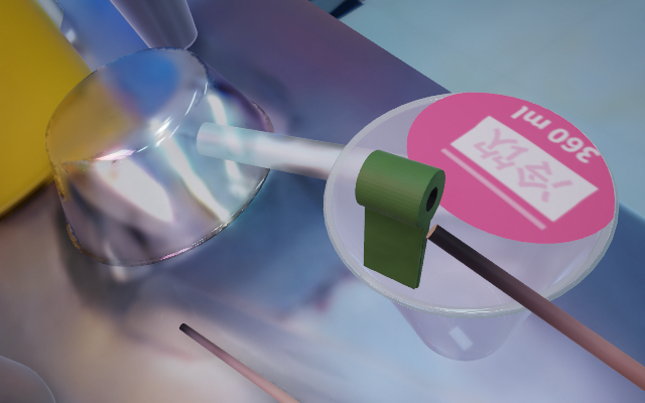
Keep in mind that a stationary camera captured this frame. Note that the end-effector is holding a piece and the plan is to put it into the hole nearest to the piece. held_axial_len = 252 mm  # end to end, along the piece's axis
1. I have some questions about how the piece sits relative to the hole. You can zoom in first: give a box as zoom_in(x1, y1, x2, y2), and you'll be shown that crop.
zoom_in(370, 140, 550, 320)
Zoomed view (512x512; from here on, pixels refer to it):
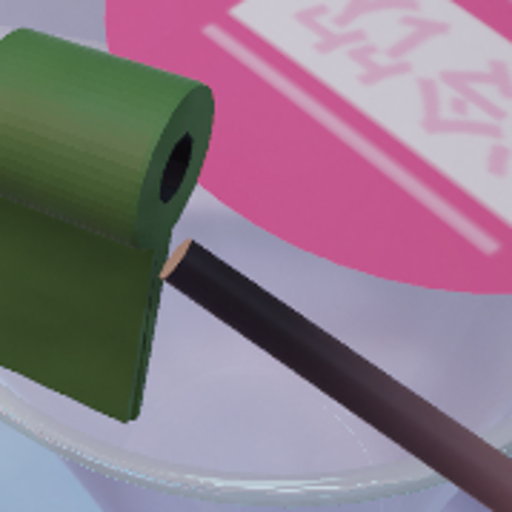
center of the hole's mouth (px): (176, 168)
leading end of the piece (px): (175, 258)
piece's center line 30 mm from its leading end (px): (446, 446)
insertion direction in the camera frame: [-0.80, -0.33, 0.50]
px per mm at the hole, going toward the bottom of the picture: 10.4
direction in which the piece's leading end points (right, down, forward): [-0.82, -0.57, 0.03]
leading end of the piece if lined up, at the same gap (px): (218, 183)
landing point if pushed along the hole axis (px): (132, 241)

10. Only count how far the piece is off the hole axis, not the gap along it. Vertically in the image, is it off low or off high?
Low

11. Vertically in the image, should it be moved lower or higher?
Higher

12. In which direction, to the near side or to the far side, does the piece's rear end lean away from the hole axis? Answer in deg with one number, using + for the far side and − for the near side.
27

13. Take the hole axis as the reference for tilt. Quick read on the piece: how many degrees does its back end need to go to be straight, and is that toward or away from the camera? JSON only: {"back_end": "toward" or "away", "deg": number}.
{"back_end": "toward", "deg": 27}

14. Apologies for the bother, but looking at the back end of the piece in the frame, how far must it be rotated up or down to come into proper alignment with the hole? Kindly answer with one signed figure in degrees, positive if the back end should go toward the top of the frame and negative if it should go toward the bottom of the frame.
+15°

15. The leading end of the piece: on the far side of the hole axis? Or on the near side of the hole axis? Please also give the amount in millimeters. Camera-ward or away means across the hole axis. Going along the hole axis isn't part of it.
near side, 4.5 mm

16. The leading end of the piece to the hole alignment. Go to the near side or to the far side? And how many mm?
far side, 4.5 mm
